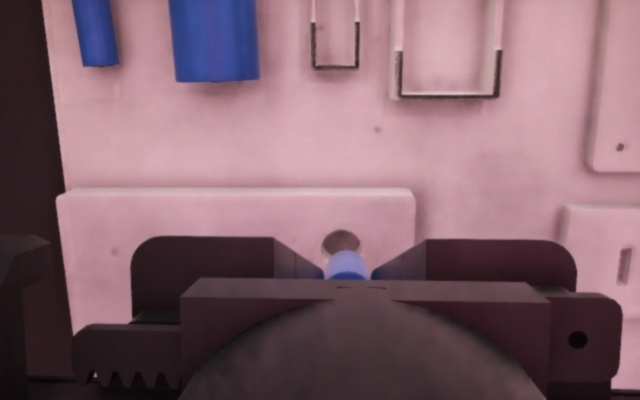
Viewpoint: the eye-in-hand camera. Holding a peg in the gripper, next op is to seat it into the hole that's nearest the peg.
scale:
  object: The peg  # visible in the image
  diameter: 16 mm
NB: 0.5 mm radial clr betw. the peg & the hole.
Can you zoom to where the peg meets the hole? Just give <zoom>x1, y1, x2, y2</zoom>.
<zoom>280, 200, 390, 310</zoom>
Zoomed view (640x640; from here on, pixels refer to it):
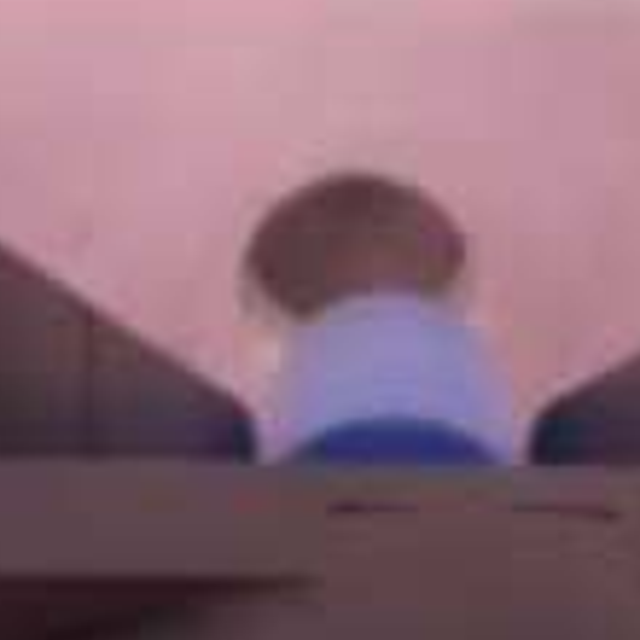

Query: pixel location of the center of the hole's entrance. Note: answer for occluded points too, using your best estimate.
(357, 289)

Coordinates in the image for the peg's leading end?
(387, 411)

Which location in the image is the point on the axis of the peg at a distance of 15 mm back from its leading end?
(389, 451)

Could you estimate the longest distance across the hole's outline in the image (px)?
238 px

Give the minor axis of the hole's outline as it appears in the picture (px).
224 px

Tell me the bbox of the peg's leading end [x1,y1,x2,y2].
[267, 291, 508, 530]

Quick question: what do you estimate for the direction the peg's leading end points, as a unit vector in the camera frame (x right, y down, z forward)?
[0.04, -0.03, 1.00]

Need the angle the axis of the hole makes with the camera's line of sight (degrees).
19.5°

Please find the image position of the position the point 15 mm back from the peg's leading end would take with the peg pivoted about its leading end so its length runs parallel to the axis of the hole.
(392, 501)

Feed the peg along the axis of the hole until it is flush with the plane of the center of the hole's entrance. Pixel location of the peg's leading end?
(381, 308)

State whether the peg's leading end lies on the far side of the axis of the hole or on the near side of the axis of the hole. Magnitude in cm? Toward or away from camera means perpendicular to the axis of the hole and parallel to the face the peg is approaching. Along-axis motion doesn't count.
far side, 0.16 cm

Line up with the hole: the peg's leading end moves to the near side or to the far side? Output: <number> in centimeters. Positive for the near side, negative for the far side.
0.16

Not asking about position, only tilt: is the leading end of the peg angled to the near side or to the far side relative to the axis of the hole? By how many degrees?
far side, 12.4°

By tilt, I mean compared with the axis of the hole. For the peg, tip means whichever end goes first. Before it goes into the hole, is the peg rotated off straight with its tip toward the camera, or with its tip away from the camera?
It's rotated with its tip away from the camera.

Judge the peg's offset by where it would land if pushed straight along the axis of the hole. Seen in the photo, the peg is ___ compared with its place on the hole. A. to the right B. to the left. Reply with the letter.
A

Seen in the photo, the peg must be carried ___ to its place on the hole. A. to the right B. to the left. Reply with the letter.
B
